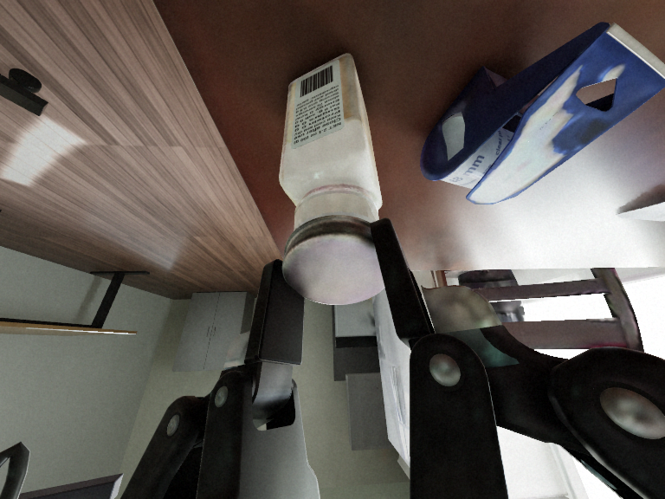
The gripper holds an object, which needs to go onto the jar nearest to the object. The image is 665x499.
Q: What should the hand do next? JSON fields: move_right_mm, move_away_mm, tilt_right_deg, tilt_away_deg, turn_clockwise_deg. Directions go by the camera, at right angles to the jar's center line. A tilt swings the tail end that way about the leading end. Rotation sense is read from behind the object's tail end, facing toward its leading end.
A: {"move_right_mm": 0.3, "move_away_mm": 0.3, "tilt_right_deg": 2, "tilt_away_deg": 20, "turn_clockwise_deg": 0}
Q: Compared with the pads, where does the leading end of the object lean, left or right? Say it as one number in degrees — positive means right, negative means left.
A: 0
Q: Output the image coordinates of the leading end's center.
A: (337, 257)
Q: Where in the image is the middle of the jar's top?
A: (336, 237)
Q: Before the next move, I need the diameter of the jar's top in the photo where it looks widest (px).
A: 86
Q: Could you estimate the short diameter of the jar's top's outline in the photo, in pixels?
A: 43
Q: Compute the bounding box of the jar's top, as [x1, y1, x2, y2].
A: [293, 212, 380, 254]
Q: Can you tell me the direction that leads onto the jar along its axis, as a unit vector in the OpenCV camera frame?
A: [-0.03, -0.90, 0.43]
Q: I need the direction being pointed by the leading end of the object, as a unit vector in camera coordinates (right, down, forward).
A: [0.03, -0.70, 0.71]
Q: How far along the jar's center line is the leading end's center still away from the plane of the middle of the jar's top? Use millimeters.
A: 9.9 mm
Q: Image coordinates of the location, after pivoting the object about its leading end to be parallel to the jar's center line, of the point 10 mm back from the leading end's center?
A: (338, 280)
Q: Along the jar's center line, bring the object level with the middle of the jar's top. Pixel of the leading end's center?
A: (336, 237)
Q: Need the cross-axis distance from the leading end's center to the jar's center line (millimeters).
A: 0.4
